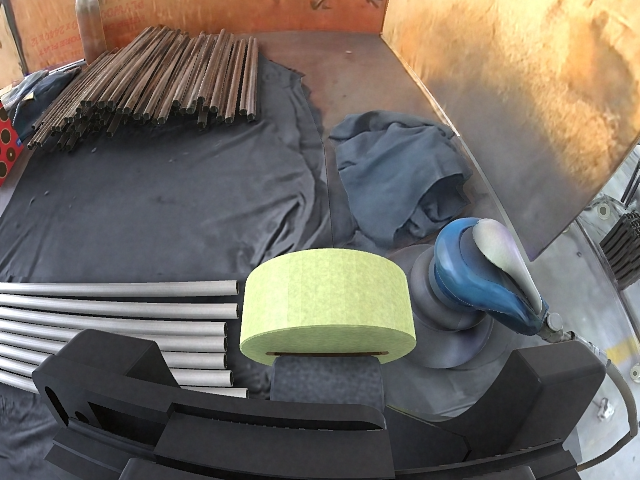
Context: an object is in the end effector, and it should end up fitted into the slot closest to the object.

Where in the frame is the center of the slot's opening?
[328, 354]
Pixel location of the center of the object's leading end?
[327, 355]
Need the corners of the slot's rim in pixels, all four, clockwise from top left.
[272, 352], [384, 351], [381, 354], [273, 355]
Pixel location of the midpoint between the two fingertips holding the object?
[326, 411]
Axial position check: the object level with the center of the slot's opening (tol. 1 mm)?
yes
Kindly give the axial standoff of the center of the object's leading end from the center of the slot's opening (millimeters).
0 mm
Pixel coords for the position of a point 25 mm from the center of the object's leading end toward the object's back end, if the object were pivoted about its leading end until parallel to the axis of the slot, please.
[328, 399]
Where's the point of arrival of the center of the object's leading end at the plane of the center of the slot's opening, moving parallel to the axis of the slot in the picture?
[327, 354]
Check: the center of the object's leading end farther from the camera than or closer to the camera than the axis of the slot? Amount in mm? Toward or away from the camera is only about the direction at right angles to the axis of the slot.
Can't tell exactly from this view: somewhere between 8 mm closer and 2 mm farther. I'd look again from closer, or from another side.
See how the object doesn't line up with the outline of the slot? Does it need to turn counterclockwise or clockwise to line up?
clockwise
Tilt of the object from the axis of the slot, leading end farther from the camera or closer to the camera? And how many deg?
farther, 7 degrees
